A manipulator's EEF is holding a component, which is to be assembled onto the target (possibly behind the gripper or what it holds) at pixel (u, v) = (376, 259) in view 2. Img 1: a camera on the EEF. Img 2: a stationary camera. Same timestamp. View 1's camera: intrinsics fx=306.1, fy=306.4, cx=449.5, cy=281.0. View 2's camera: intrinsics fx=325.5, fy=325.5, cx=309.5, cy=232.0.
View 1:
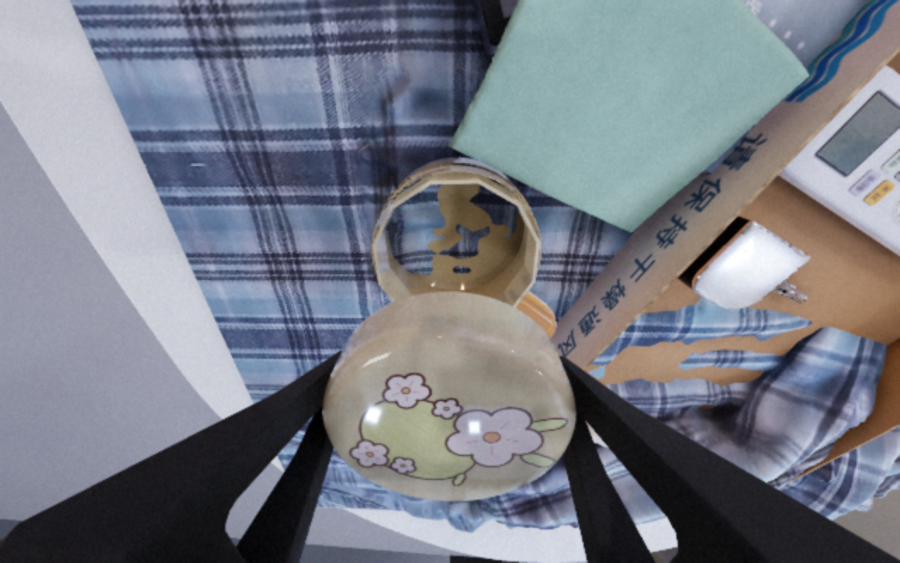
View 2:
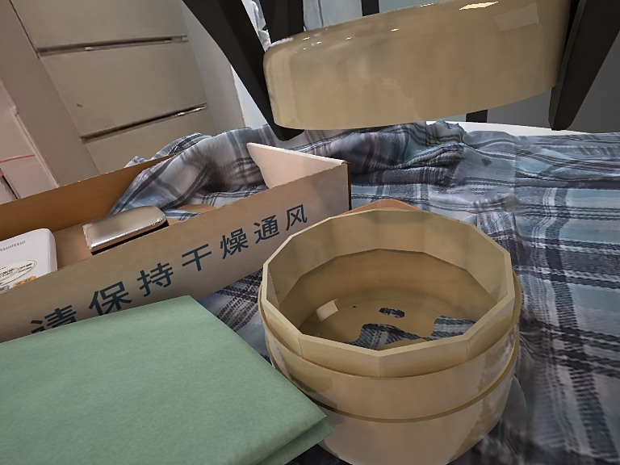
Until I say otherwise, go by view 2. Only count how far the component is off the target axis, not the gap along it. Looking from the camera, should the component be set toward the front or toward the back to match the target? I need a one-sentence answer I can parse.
It should be set toward the front.
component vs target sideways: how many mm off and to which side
9.0 mm, right
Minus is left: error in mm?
9.0 mm
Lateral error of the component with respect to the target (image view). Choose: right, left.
Right
